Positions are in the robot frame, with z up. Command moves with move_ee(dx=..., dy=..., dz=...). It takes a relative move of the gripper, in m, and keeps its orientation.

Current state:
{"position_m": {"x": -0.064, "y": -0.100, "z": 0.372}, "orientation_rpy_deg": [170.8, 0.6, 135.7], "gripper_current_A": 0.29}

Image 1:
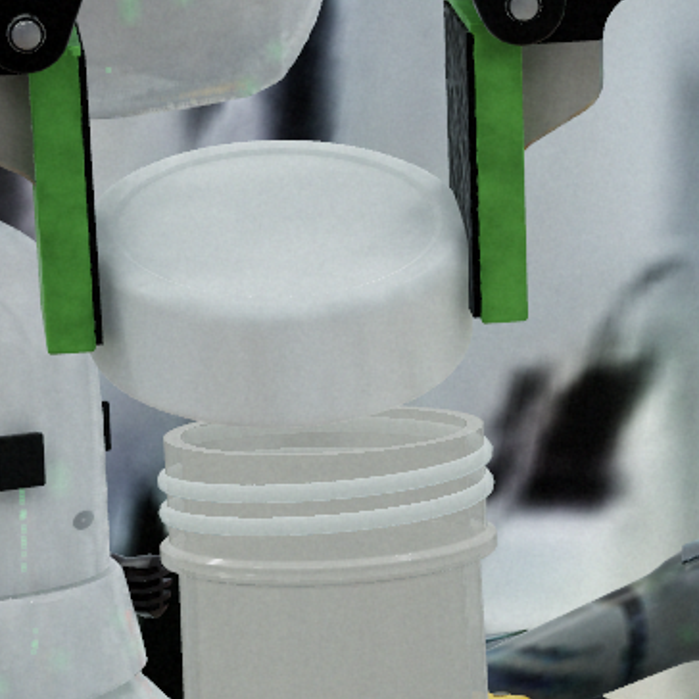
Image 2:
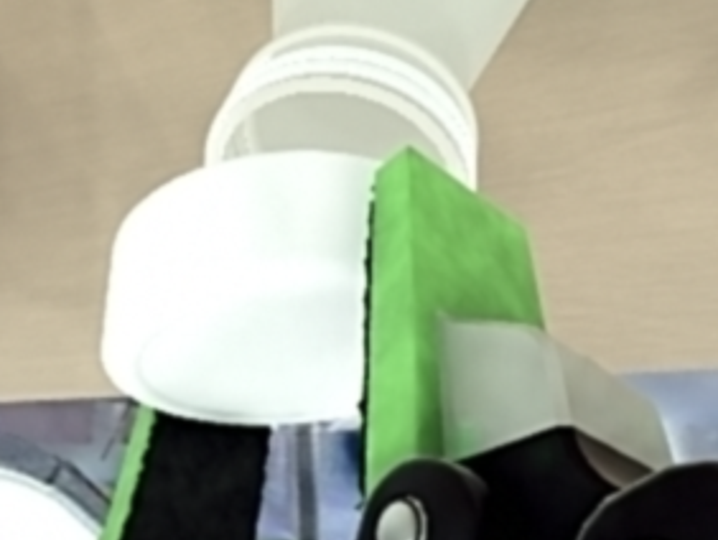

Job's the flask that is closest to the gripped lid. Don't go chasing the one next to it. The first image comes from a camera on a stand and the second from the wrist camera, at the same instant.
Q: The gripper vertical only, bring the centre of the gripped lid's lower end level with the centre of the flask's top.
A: move_ee(dx=0.000, dy=0.000, dz=-0.013)
